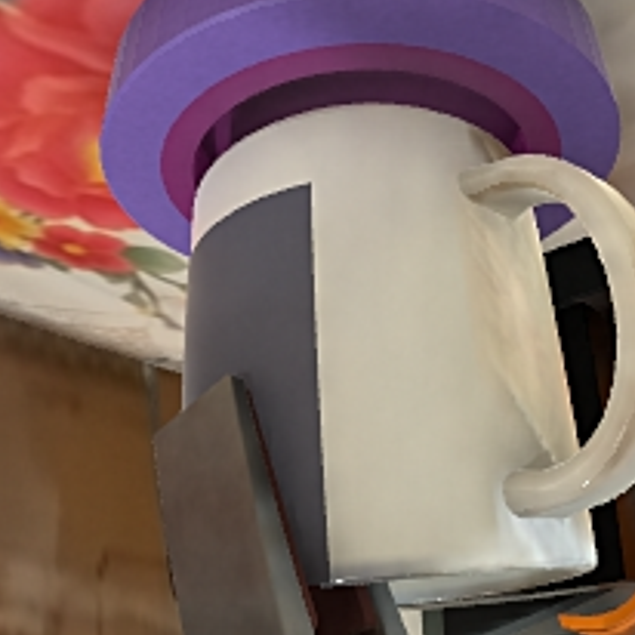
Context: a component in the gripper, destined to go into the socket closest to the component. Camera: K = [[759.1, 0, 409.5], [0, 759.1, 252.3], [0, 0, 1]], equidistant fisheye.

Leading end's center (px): (360, 199)
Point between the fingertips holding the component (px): (238, 425)
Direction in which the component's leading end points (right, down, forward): [-0.09, -0.87, 0.49]
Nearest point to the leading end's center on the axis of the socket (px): (362, 191)
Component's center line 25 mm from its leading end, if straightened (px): (365, 292)
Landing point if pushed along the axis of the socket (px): (360, 189)
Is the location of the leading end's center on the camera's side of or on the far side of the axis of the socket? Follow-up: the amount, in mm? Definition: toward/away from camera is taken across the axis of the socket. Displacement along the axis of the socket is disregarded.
3.8 mm to the far side
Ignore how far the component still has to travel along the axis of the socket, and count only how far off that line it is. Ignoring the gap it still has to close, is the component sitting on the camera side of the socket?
No
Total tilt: 3 degrees
